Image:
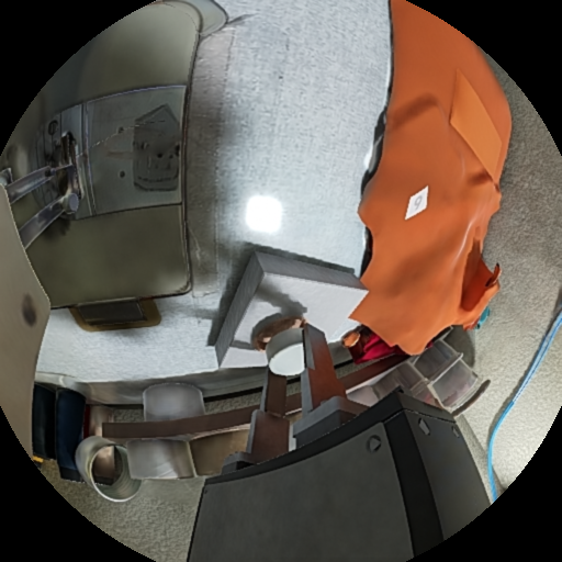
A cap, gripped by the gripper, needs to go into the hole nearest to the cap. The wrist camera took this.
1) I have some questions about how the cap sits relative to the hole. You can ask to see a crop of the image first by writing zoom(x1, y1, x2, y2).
zoom(230, 280, 340, 390)
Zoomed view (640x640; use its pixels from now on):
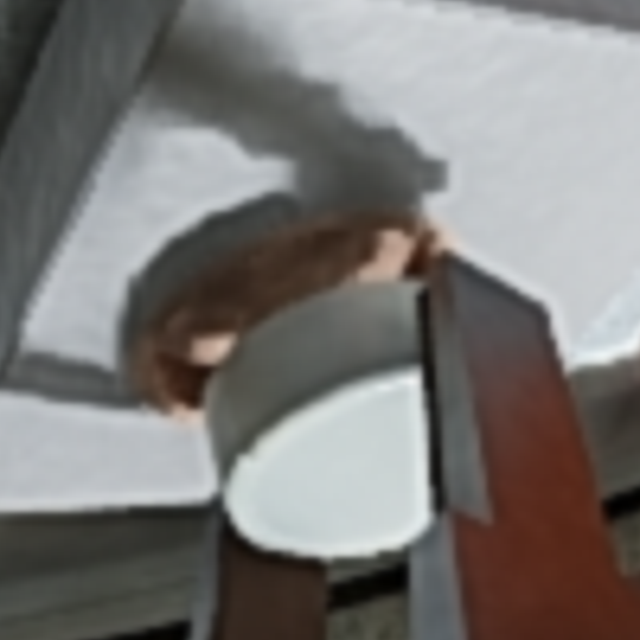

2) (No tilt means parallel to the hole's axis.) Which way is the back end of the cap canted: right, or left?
It's canted left.

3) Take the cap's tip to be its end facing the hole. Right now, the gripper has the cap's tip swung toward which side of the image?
Right

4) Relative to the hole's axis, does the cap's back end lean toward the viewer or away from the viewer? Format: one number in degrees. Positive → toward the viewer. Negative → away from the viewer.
8
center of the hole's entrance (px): (302, 328)
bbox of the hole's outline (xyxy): [155, 228, 440, 414]
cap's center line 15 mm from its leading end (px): (383, 468)
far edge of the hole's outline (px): (331, 392)
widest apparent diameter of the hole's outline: 304 px
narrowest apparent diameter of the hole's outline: 156 px
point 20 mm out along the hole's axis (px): (354, 446)
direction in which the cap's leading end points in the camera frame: [-0.23, -0.56, 0.80]
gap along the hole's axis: 11.5 mm
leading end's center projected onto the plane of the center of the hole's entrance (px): (322, 314)
